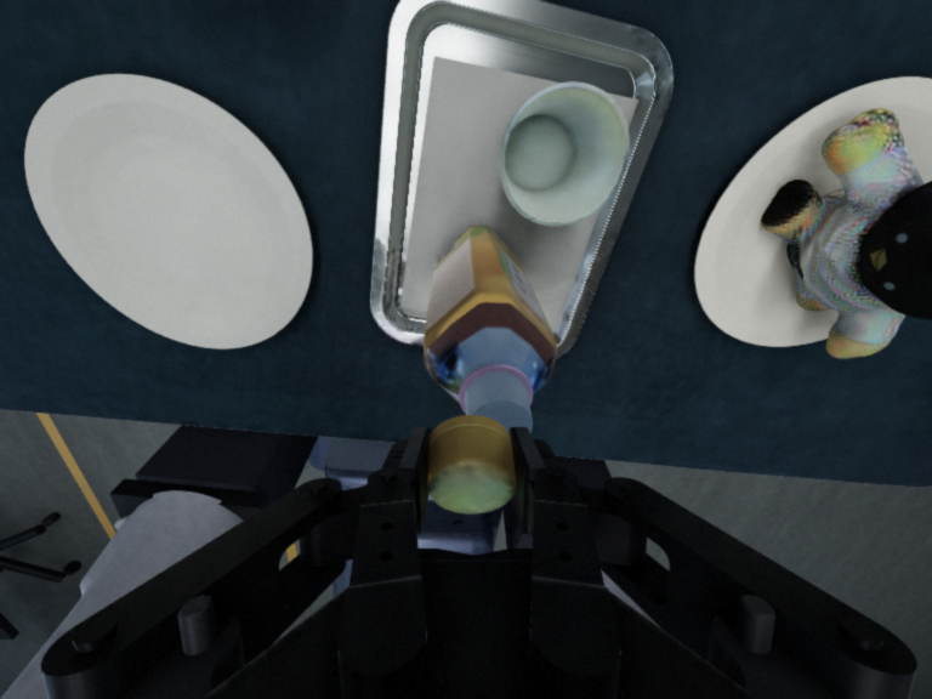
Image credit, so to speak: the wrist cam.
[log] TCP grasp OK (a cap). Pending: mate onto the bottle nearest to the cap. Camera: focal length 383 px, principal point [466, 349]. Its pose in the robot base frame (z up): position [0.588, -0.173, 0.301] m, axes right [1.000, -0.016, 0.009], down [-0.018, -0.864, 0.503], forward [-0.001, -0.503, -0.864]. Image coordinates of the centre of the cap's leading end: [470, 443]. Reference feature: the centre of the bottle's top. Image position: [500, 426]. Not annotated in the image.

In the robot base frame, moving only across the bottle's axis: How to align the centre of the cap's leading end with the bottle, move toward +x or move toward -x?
+x
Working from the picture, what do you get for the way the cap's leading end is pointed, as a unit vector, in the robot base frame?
[0.00, 0.09, -1.00]
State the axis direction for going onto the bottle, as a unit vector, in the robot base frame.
[0.00, 0.00, -1.00]
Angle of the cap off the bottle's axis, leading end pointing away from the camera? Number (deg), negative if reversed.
-5
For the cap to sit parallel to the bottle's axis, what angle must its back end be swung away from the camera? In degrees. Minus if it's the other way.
-5
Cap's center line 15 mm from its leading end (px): [470, 475]
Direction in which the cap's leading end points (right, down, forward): [-0.01, -0.58, 0.82]
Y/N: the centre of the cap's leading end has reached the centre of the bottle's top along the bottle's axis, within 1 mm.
No
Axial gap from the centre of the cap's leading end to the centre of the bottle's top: 8.9 mm
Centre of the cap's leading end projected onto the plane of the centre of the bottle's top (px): [469, 428]
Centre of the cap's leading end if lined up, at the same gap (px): [502, 441]
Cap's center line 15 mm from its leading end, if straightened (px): [470, 473]
